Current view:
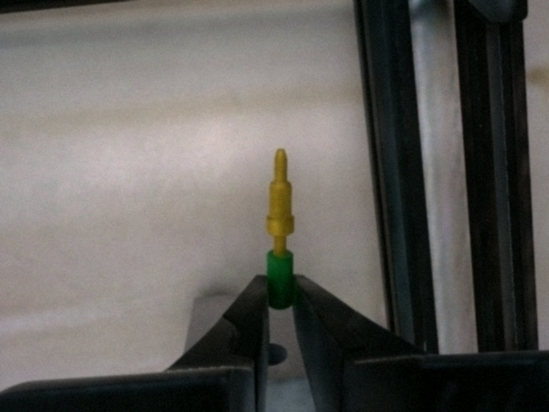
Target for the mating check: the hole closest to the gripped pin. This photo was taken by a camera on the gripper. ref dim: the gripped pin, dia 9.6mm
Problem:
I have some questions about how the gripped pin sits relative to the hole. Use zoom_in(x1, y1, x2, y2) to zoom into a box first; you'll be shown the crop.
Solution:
zoom_in(200, 212, 400, 412)
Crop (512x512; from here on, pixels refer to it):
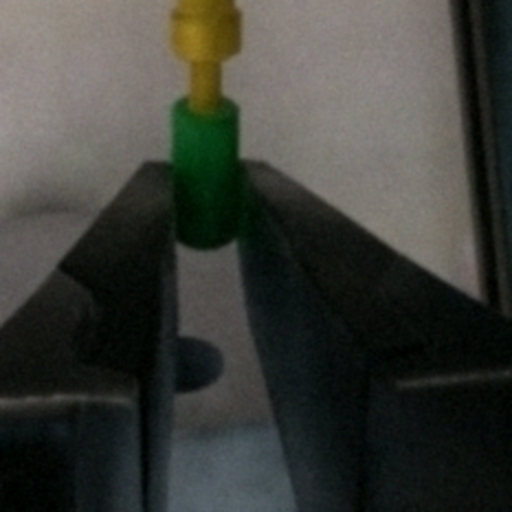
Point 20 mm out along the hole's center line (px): (174,226)
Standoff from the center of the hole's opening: 17.6 mm
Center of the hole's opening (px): (176,362)
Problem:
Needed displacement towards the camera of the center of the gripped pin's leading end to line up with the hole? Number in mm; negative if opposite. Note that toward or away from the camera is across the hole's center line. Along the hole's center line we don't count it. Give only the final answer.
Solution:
3.3
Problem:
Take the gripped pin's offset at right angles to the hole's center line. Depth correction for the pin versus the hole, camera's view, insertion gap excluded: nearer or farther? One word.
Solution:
nearer
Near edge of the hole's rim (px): (176,393)
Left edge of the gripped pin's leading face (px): (170,232)
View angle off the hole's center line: 58°
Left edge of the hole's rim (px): (127,363)
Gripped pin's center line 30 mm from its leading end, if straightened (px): (201,25)
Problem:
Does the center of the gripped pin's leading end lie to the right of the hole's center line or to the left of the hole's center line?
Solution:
Right
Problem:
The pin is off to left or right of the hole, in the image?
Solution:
Right
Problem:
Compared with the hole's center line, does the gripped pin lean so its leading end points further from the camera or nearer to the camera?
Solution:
Further
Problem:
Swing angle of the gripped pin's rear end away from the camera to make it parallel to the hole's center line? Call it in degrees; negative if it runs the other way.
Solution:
12
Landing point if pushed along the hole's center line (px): (205,349)
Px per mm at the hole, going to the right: 7.1
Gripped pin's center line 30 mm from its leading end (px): (205,37)
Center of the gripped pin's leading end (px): (204,232)
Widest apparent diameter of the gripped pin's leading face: 66 px
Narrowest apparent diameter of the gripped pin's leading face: 40 px
